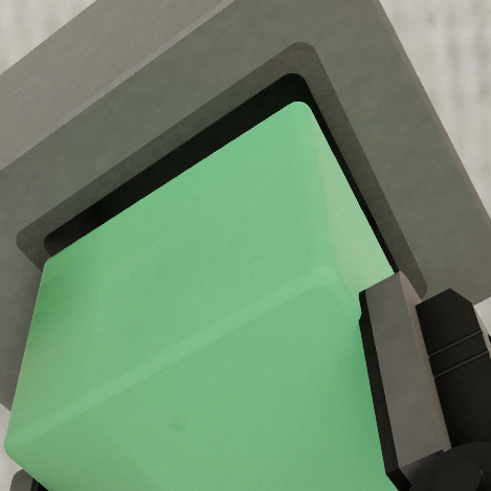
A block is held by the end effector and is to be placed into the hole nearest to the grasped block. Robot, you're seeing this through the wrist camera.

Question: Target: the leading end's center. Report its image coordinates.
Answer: (243, 288)
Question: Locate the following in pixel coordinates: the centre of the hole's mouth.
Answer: (239, 263)
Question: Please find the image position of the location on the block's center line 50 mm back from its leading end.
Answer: (248, 476)
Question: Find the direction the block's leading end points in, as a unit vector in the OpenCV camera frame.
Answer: [-0.01, -0.71, 0.70]
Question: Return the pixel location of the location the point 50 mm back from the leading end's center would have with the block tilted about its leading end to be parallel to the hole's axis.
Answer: (266, 476)
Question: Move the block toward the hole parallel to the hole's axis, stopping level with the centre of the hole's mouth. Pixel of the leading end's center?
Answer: (240, 263)
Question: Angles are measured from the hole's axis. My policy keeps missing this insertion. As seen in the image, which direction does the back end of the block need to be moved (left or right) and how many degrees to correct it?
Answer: Right, 3 degrees
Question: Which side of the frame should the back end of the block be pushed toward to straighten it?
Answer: Right
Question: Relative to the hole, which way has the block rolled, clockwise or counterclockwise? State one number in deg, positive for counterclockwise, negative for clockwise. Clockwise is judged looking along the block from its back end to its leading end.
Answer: 0
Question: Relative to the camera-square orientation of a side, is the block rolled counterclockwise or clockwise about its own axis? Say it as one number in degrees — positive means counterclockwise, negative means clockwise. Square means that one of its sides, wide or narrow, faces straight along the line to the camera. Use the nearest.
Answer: 32
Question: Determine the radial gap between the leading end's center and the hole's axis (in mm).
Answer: 0.3 mm
